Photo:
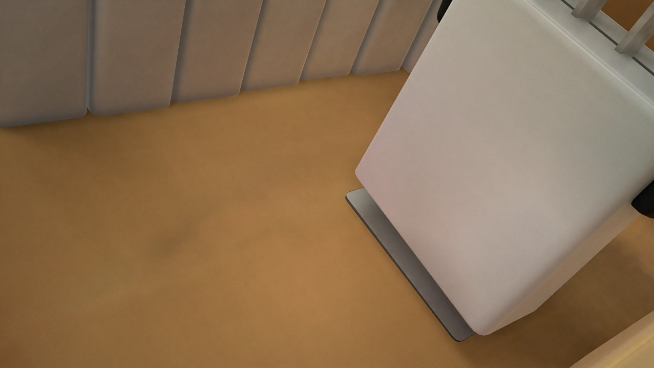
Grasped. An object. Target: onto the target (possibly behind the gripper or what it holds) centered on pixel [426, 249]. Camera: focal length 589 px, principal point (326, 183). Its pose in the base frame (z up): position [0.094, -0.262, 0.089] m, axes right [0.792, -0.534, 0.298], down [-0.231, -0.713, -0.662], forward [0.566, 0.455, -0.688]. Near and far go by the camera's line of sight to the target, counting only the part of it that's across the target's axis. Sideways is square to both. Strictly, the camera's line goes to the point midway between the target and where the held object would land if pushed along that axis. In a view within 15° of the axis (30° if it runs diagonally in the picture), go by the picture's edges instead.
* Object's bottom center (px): (443, 236)
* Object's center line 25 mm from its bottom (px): (496, 168)
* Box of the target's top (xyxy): [342, 174, 515, 344]
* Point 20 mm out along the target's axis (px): (459, 203)
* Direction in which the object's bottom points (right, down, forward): [-0.37, 0.68, 0.64]
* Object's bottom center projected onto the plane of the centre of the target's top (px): (425, 260)
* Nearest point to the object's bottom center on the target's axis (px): (443, 225)
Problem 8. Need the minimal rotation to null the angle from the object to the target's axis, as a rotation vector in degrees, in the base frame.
[0, -5, 0]
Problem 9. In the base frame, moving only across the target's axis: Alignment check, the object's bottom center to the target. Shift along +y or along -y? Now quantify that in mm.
3 mm +y
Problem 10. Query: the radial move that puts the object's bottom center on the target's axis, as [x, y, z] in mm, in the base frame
[2.8, 2.8, 0.0]
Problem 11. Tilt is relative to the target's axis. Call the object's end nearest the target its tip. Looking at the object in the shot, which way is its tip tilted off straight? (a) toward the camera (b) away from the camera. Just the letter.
a
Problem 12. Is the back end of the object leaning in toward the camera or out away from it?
away
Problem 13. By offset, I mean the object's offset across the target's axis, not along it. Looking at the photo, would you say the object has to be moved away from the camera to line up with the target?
Yes
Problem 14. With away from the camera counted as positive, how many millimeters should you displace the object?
4 mm
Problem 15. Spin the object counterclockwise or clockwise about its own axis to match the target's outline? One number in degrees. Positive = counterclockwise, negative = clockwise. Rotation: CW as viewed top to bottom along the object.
+1
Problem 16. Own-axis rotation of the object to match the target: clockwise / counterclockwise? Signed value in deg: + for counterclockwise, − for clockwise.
+1
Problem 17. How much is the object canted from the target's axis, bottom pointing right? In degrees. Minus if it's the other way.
-2
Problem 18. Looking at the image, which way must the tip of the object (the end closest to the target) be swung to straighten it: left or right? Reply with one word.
right
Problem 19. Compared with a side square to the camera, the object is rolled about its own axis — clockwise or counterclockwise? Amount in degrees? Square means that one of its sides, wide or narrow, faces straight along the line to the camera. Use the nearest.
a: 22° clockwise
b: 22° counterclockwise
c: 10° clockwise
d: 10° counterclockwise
a
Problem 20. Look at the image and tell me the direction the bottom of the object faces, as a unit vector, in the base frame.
[-0.09, 0.00, -1.00]
